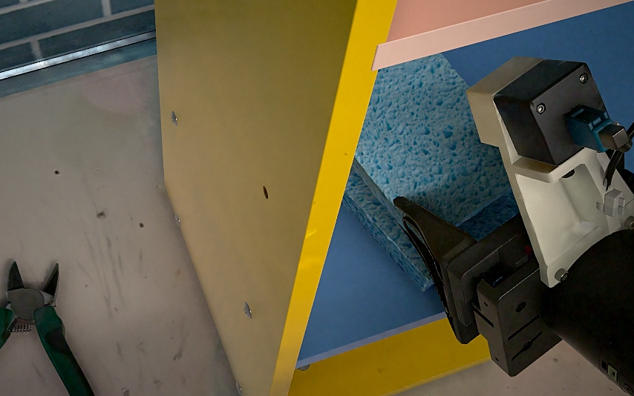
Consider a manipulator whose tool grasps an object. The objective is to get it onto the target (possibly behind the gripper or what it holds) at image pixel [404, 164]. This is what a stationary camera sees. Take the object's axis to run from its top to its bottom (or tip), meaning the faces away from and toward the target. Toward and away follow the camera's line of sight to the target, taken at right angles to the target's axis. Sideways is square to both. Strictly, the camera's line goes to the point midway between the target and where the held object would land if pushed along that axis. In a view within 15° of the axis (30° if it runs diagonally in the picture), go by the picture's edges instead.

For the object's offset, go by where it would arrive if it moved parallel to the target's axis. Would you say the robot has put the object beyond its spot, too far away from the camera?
Yes
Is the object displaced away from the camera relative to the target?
Yes
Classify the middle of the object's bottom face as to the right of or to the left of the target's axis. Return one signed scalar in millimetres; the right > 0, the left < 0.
-6.1
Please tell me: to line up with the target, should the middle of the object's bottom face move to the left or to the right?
Right
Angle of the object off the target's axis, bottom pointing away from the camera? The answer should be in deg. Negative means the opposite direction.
10.5
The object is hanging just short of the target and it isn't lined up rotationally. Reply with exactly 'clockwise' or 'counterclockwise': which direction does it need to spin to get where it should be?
counterclockwise
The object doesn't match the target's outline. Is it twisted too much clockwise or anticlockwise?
clockwise
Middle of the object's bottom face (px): (405, 128)
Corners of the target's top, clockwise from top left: (283, 125), (384, 61), (529, 205), (428, 282)
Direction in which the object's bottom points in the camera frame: [0.00, 0.33, 0.94]
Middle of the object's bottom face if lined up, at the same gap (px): (412, 143)
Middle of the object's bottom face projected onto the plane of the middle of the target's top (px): (398, 150)
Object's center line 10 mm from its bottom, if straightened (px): (409, 118)
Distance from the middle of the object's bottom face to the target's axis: 9.5 mm
